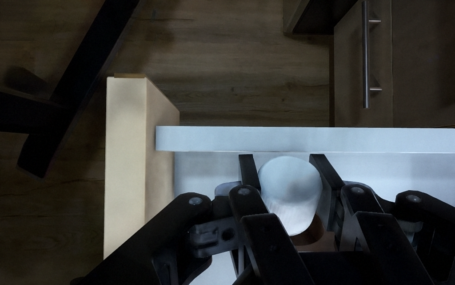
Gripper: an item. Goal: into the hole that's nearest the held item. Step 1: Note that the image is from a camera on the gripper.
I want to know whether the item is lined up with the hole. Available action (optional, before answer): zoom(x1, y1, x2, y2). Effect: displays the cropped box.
zoom(210, 110, 380, 280)
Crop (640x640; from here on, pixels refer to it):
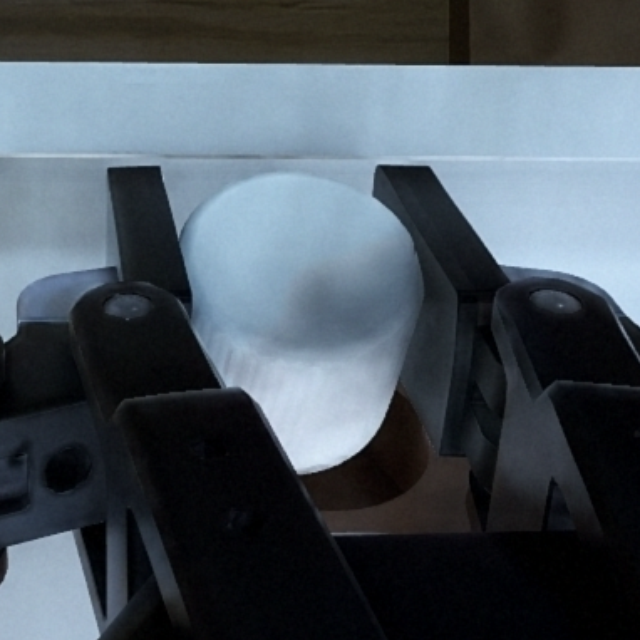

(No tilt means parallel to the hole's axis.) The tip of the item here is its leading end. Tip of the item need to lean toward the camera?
Yes

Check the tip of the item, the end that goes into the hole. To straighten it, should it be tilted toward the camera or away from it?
Toward the camera

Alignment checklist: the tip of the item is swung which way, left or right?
left

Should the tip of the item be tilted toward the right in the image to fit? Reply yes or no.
yes
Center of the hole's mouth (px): [309, 425]
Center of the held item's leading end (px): [272, 370]
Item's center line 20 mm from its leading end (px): [290, 271]
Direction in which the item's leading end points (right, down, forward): [0.00, 0.73, 0.68]
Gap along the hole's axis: 8.4 mm
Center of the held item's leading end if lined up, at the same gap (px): [315, 374]
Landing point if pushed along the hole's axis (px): [267, 421]
